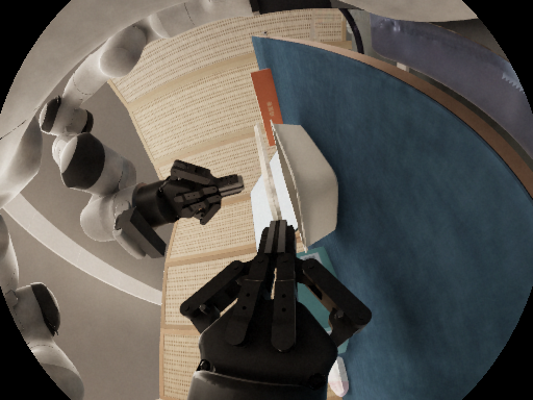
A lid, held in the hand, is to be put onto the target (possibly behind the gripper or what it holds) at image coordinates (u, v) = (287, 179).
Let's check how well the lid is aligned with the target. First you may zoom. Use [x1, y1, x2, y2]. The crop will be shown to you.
[210, 90, 440, 320]
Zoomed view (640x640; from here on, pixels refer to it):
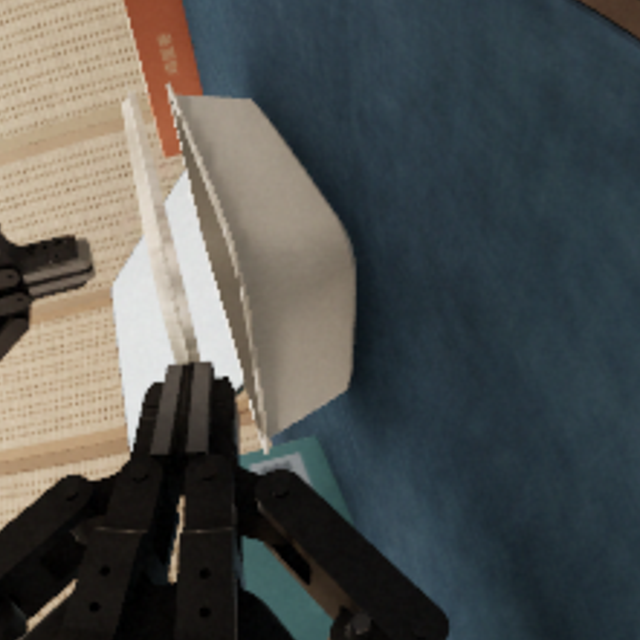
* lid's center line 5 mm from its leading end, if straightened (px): (166, 263)
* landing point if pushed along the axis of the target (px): (214, 251)
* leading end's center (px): (176, 260)
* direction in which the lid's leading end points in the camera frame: [0.97, -0.23, -0.05]
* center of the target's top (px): (213, 250)

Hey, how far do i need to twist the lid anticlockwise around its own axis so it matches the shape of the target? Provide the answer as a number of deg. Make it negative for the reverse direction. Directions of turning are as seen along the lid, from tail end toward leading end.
-1

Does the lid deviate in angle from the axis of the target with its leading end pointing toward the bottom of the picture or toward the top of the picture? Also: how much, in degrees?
1° down
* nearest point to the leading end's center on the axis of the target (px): (176, 260)

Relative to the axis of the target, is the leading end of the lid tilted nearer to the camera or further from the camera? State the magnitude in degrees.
1° further

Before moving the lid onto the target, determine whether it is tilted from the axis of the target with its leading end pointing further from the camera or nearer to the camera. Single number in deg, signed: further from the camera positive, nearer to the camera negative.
1
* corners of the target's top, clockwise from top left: (162, 70), (240, 268), (269, 478), (202, 243)
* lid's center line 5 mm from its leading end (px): (166, 263)
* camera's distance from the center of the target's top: 26.3 cm

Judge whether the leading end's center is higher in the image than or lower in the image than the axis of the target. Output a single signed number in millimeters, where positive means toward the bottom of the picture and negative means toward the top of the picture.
0

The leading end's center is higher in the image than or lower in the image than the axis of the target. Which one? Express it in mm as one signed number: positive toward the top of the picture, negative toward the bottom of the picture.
0
